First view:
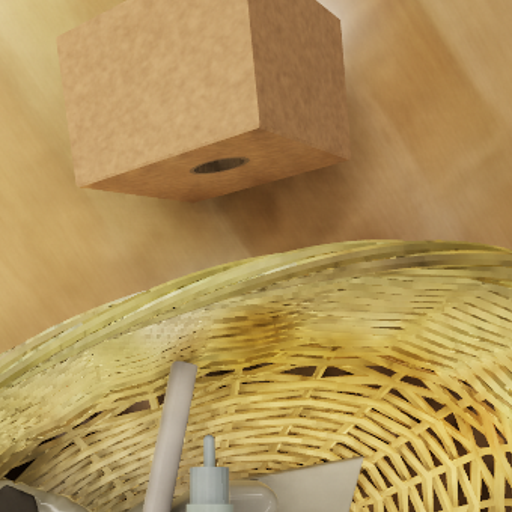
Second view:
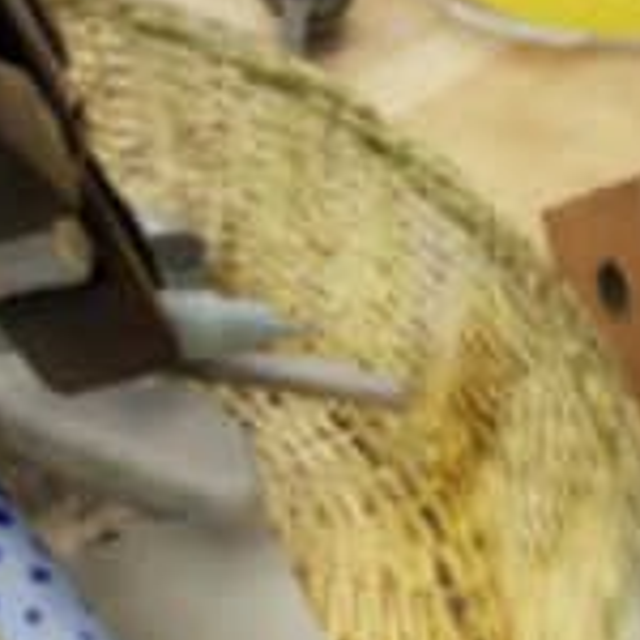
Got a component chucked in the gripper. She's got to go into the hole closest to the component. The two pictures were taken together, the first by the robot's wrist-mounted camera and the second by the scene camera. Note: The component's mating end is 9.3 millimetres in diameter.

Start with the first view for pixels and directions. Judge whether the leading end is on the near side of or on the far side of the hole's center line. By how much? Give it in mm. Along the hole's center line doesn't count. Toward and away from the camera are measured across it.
Near side, 3.4 mm
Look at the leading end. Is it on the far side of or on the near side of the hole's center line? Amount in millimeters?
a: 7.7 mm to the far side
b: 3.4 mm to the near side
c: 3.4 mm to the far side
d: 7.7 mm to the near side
b
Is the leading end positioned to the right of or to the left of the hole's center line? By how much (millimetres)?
Left, 9.2 mm
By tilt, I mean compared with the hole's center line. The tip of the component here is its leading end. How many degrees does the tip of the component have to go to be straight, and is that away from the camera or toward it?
14.8°, toward the camera
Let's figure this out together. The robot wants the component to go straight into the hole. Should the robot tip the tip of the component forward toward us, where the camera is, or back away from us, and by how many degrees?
Forward toward us, 14.8 degrees.
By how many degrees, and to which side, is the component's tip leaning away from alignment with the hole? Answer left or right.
5.5 degrees, right
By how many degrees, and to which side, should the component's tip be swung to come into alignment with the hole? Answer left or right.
5.5 degrees, left
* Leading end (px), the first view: (209, 434)
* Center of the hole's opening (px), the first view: (219, 166)
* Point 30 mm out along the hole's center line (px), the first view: (233, 298)
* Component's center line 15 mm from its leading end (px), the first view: (209, 496)
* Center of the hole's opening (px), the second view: (612, 291)
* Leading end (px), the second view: (313, 329)
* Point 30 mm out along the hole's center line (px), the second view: (485, 326)
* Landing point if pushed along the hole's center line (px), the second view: (590, 258)
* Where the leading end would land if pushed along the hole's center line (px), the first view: (178, 170)
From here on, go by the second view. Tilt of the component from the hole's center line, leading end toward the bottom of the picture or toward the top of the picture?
Down
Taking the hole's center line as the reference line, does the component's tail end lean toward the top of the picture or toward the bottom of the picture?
Up
